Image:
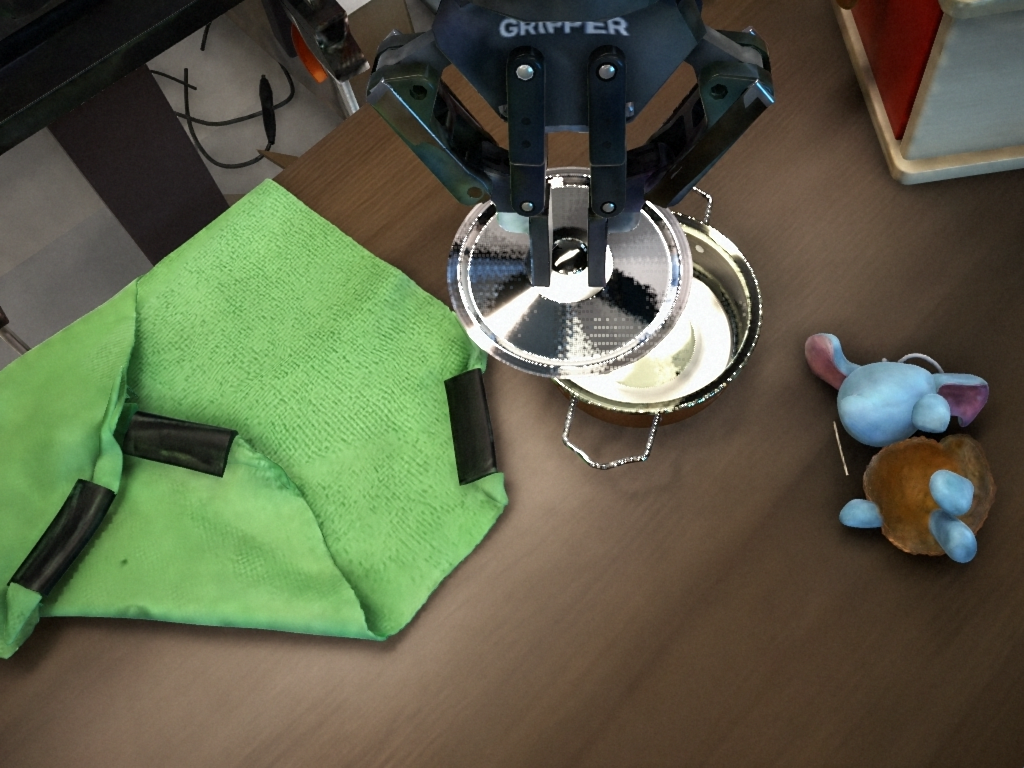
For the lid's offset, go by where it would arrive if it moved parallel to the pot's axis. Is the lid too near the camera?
No
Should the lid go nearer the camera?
Yes
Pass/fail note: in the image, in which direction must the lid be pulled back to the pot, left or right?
Right
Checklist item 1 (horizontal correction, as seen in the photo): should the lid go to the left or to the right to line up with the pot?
Right
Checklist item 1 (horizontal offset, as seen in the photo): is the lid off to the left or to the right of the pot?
Left
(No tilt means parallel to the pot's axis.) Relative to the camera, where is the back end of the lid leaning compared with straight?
Toward the camera
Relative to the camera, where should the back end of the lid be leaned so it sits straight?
Away from the camera
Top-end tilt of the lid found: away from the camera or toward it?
The top end is tilted 1.7° toward the camera.
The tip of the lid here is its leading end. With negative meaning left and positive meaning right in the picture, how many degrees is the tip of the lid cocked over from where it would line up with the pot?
-2.3°
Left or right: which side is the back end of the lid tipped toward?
Right
